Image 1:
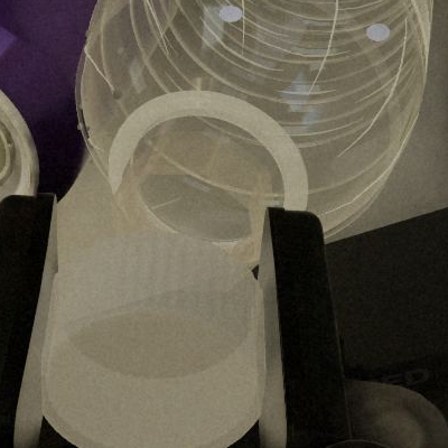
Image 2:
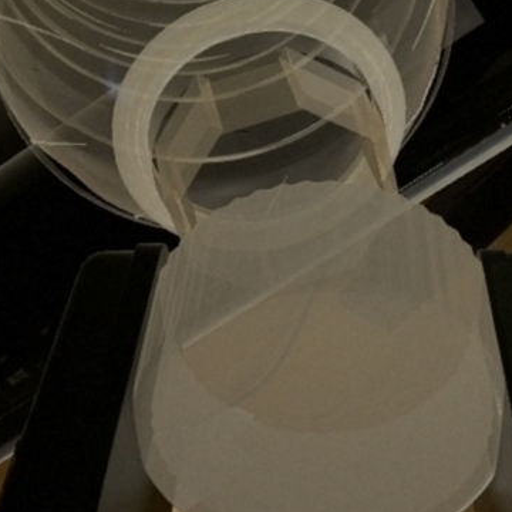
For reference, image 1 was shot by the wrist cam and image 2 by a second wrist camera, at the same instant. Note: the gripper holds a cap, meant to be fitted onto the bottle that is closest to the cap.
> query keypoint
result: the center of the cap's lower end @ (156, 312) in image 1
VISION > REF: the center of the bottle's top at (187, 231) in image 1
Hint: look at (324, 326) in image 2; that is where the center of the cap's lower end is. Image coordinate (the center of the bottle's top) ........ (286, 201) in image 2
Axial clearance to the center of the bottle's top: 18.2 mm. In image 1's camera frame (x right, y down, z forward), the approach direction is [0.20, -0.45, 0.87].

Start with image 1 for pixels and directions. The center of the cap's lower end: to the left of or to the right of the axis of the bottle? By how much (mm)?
right, 0.3 mm
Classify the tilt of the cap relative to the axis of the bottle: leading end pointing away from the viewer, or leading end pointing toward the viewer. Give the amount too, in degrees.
toward, 1°
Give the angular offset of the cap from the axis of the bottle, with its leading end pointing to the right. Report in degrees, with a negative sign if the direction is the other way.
-14
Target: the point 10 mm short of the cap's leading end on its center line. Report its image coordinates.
(152, 372)
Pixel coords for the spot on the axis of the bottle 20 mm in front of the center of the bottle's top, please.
(150, 322)
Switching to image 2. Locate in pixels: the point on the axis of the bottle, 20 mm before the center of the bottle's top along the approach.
(332, 339)
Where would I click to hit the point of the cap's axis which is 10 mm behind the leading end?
(323, 407)
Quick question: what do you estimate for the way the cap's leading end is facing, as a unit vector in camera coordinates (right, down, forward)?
[-0.03, -0.57, 0.82]
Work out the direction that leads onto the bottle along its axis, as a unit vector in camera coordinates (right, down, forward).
[-0.26, -0.62, 0.74]
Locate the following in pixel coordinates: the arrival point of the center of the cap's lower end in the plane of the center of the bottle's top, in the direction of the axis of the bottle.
(283, 203)
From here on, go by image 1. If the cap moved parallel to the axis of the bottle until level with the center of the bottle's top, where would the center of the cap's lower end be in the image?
(189, 231)
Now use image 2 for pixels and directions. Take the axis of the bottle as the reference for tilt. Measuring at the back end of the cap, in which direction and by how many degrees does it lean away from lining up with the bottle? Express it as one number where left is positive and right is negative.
+12°
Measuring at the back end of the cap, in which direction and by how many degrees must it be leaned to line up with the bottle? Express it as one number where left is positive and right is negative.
-12°
